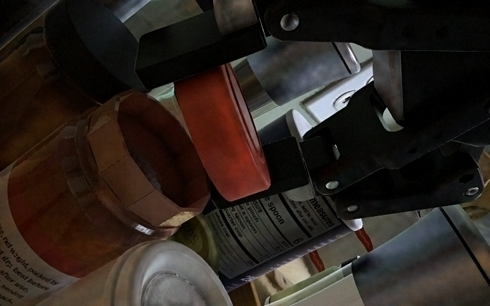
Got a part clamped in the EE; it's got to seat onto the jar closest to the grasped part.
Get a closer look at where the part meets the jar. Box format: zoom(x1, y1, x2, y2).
zoom(50, 0, 290, 240)
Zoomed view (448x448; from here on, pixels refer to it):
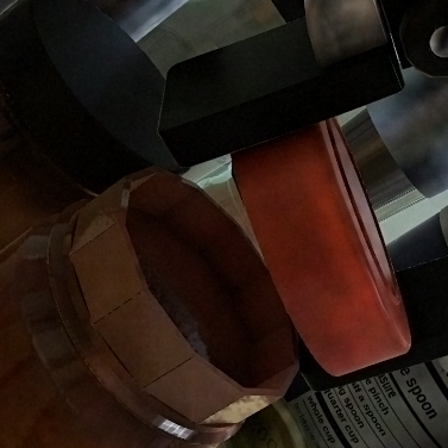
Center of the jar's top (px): [219, 279]
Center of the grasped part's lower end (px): [288, 235]
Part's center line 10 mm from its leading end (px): [338, 216]
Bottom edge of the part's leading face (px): [341, 371]
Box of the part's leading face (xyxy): [223, 92, 342, 377]
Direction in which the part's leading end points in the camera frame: [-0.93, 0.34, 0.11]
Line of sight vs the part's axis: 80 degrees
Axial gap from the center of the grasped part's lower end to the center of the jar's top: 14.2 mm
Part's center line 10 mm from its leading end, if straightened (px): [332, 207]
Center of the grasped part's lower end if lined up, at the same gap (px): [279, 239]
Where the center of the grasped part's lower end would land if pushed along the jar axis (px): [229, 273]
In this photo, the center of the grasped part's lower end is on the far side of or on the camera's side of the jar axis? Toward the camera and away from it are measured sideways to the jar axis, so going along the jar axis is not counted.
Far side
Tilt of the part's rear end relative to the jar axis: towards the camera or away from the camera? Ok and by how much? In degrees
9 degrees away
